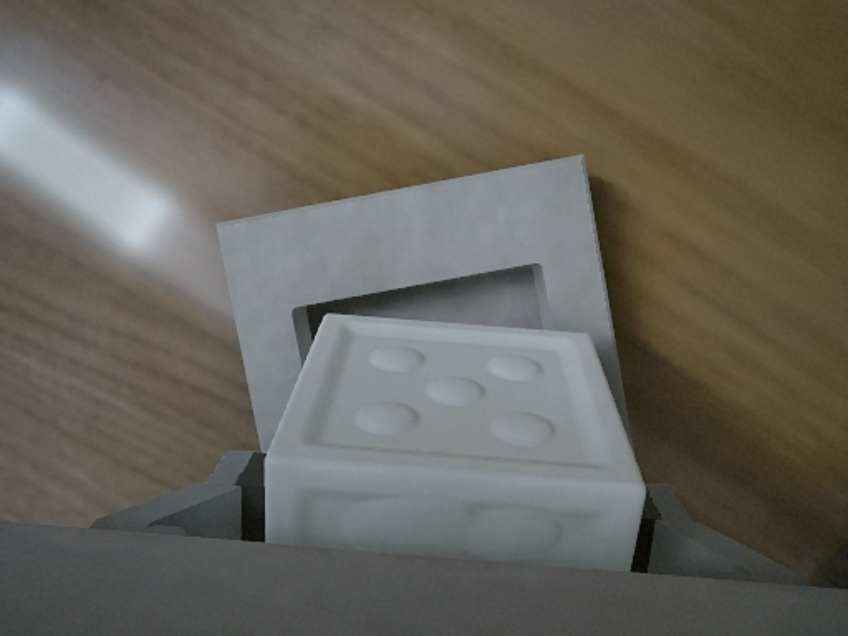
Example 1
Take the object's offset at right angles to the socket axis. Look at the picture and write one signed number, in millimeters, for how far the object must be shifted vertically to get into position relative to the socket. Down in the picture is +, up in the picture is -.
-3.8 mm
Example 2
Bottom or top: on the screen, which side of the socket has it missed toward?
bottom
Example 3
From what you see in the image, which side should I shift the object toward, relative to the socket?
The left
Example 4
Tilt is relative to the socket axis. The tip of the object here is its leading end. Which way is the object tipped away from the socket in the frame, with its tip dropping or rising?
rising
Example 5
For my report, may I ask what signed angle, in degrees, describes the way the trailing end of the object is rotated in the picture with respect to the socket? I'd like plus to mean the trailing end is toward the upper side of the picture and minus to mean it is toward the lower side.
-19°
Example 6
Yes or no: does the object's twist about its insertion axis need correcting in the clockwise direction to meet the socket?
No
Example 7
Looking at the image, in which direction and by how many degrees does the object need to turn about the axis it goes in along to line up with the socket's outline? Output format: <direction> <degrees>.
counterclockwise 15
